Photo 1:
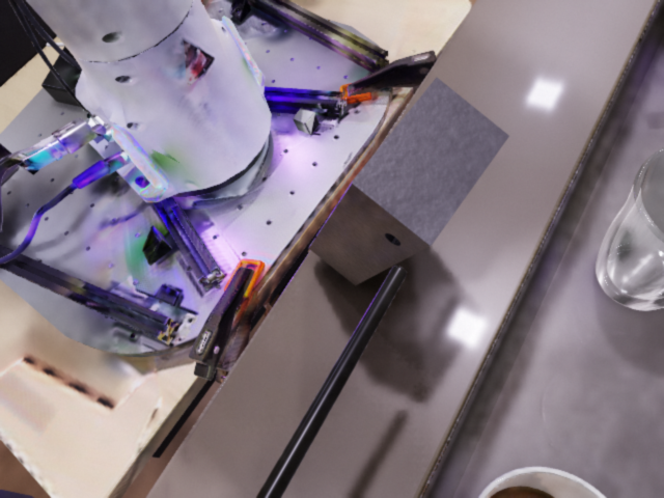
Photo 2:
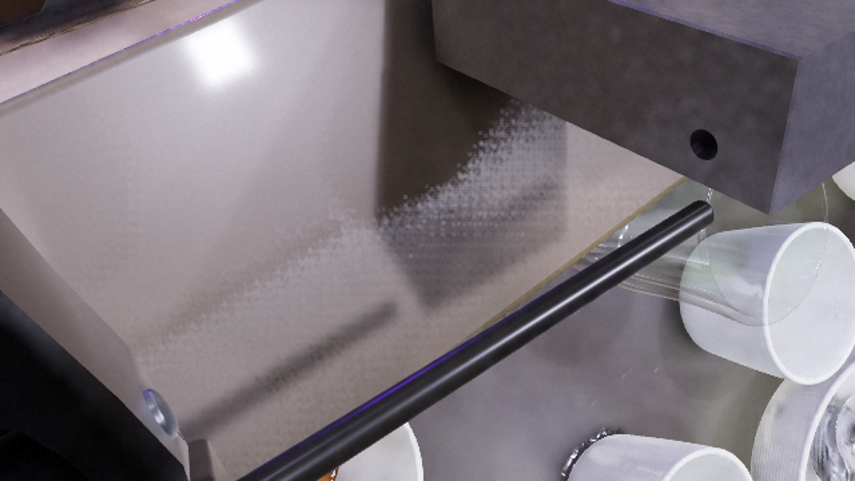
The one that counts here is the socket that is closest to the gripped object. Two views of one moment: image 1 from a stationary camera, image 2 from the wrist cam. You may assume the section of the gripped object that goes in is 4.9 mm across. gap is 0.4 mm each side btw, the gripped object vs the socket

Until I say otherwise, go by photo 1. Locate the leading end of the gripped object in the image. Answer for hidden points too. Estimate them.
(401, 268)
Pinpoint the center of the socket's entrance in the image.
(392, 239)
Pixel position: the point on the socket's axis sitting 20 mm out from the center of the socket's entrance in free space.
(354, 291)
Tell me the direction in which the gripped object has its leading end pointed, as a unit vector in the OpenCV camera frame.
[0.52, -0.84, 0.18]
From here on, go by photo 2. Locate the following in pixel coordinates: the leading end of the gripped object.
(707, 210)
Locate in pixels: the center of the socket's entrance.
(703, 144)
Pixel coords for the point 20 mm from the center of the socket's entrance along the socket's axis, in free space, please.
(623, 189)
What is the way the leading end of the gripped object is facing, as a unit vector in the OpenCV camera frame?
[0.82, -0.46, 0.32]
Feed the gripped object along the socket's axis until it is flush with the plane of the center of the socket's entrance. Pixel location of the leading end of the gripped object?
(737, 191)
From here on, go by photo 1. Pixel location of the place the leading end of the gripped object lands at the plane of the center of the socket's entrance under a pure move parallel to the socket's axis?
(417, 246)
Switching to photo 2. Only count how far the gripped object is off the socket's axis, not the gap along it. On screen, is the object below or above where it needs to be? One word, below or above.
below
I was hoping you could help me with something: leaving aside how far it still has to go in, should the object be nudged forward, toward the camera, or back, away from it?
back
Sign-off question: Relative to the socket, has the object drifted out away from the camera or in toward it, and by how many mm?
In toward the camera, 1 mm
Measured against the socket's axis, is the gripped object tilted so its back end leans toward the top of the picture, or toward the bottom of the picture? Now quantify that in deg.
Down, 1°
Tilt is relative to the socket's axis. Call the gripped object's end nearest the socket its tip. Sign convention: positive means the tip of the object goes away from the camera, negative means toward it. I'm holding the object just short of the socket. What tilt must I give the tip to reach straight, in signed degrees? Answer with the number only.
8
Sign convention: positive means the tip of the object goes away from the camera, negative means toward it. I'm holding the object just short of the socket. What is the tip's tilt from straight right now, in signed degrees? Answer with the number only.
-8
